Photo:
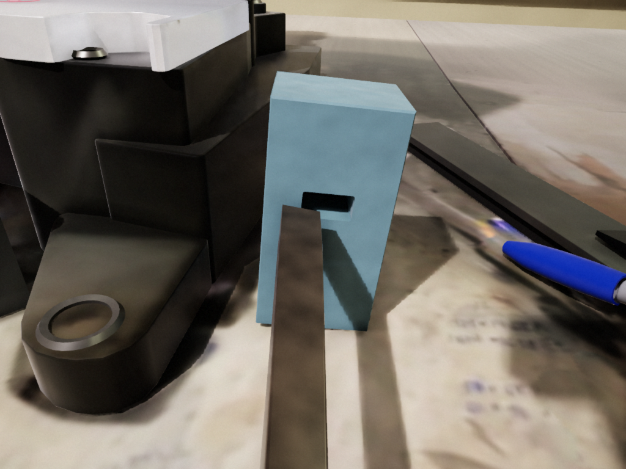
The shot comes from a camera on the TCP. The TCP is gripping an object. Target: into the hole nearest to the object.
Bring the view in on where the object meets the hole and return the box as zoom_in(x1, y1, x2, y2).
zoom_in(220, 110, 420, 310)
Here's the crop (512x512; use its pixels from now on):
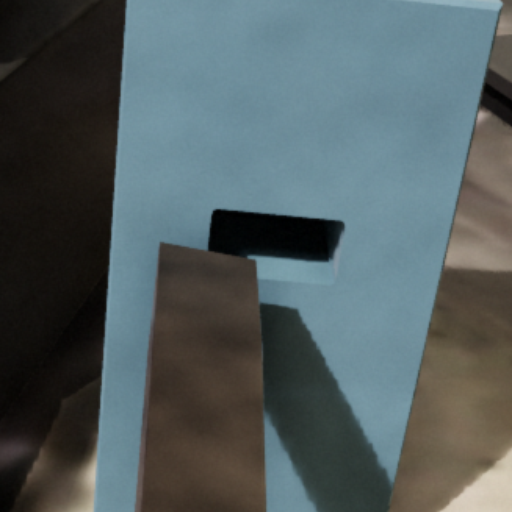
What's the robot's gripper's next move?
Swing the object's tail end 5° toward the camera, pivoting on its leading end. Twist it 6° counterclockwise, as seen from its tail end. Shift the object 7.0 mm right and 3.2 mm away from the camera. Then push it straight in.
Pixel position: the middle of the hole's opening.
[274, 247]
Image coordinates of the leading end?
[207, 253]
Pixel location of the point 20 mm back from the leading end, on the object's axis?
[204, 372]
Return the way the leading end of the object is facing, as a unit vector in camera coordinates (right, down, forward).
[0.00, -0.57, 0.82]
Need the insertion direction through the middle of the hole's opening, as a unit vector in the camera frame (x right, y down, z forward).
[-0.01, -0.50, 0.86]
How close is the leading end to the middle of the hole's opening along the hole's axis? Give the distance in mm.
6.9 mm
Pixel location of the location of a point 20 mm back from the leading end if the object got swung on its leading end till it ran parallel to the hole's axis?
[206, 357]
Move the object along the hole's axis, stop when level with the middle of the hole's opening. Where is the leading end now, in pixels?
[208, 223]
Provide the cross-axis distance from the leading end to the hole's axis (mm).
7.7
